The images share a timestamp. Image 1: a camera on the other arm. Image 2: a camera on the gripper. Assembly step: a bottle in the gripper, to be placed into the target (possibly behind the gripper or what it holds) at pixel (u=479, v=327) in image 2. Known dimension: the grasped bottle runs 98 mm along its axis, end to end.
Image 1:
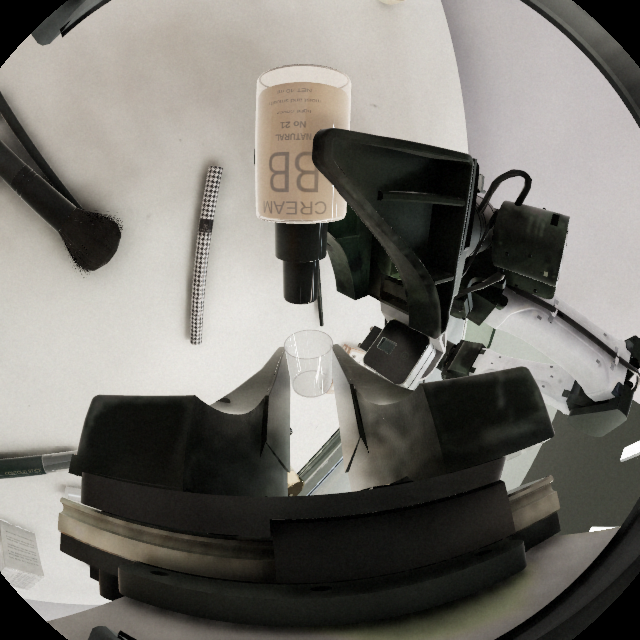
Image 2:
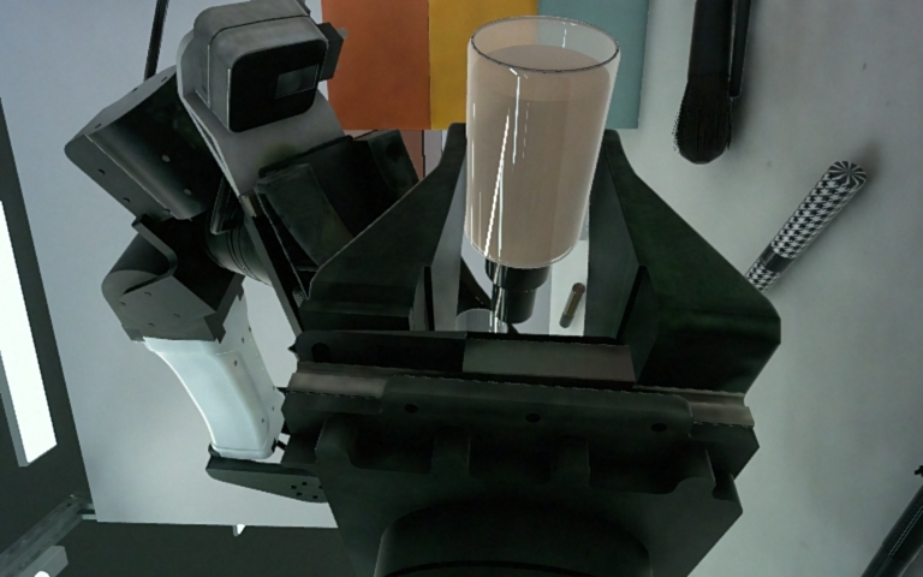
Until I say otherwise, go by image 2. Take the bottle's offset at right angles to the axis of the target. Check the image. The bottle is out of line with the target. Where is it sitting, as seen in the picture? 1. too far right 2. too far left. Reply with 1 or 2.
1
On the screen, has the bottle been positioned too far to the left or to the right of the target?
It has been positioned too far to the right.
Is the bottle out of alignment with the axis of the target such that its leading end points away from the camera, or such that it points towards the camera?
Away
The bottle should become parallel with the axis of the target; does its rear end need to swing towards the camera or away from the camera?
Away
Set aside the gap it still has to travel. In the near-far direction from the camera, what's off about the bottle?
It's too near the camera.
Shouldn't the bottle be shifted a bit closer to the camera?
No
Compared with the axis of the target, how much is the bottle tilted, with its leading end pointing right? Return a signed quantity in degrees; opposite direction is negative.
0
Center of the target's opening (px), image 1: (308, 343)
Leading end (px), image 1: (300, 298)
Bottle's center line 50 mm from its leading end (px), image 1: (301, 187)
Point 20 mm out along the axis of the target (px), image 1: (305, 304)
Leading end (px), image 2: (512, 309)
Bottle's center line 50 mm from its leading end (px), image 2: (525, 200)
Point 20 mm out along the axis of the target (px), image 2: (482, 290)
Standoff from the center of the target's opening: 16.6 mm
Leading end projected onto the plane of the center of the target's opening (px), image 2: (508, 340)
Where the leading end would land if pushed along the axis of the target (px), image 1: (303, 328)
